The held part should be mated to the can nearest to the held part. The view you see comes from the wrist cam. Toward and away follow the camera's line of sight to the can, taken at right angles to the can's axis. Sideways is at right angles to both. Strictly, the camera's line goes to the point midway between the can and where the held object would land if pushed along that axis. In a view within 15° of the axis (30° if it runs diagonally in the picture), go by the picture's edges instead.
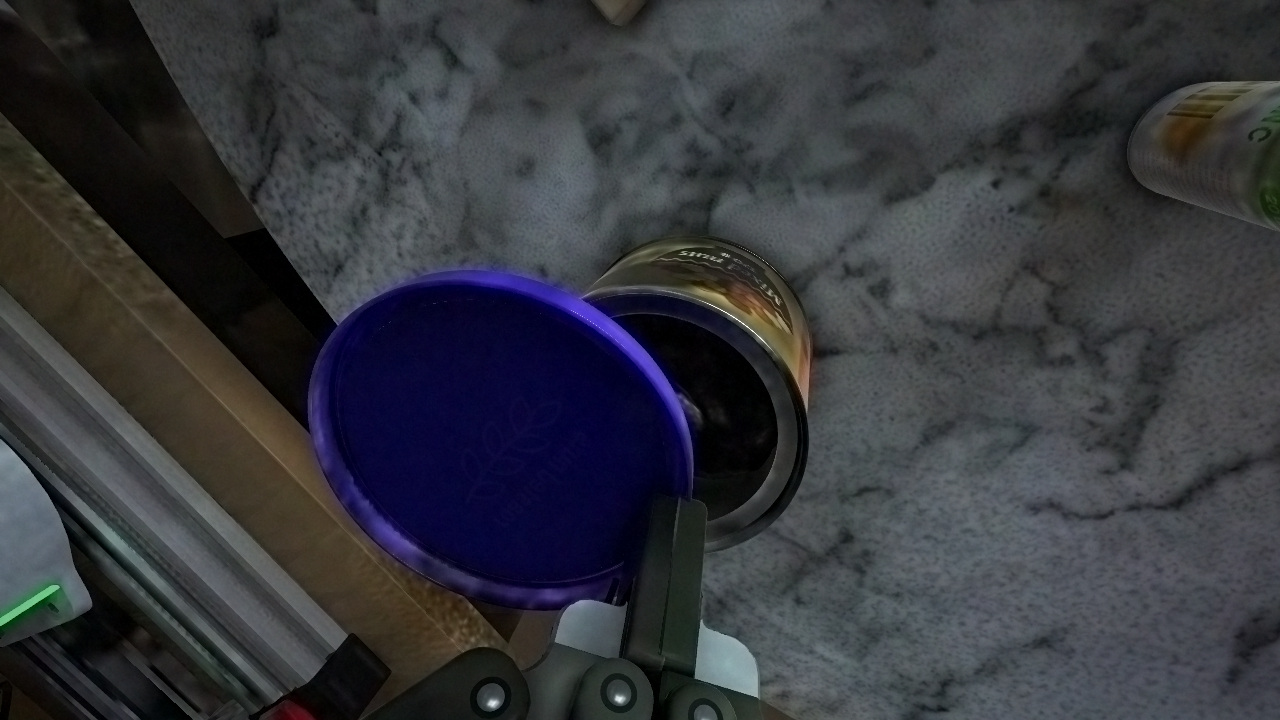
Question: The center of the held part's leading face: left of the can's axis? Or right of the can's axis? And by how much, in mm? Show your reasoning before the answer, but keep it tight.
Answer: Leading end at (507, 447), can at (650, 435)
Gap along the axis ≈ 37.6 mm
Pushed straight on, it lands at (567, 378)
Its miss has a component of 101.2 px left
Scale that way ≈ 3.56 px/mm
Offset = 101.2 / 3.56 = 28.4 mm
So: 28.4 mm left
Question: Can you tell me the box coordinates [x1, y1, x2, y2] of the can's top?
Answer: [511, 289, 808, 558]
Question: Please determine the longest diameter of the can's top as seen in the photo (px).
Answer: 305
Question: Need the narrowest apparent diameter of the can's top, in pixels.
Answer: 255
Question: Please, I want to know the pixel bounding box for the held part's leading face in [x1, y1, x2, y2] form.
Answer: [333, 268, 693, 584]
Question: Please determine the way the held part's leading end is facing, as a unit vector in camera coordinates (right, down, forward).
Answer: [0.18, -0.45, 0.87]
